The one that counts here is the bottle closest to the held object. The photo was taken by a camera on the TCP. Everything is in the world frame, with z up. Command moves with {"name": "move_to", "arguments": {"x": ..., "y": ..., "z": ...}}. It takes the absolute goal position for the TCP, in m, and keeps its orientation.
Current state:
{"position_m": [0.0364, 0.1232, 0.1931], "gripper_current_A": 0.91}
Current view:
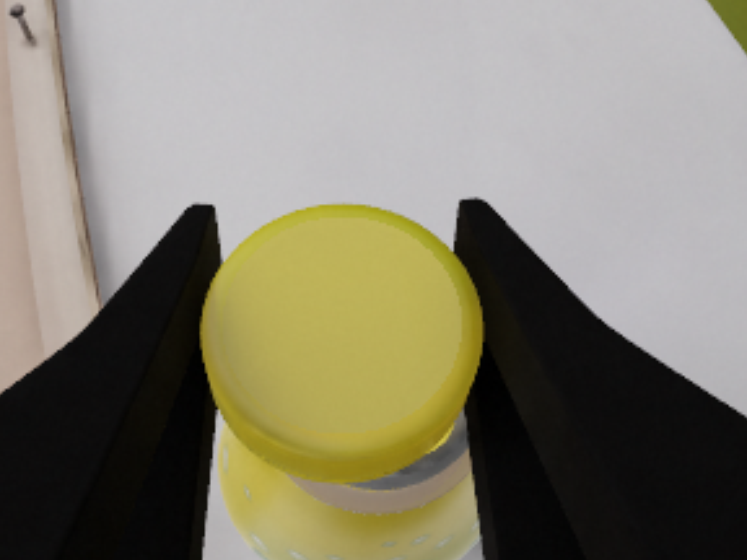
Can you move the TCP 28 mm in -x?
{"name": "move_to", "arguments": {"x": 0.0084, "y": 0.1232, "z": 0.1931}}
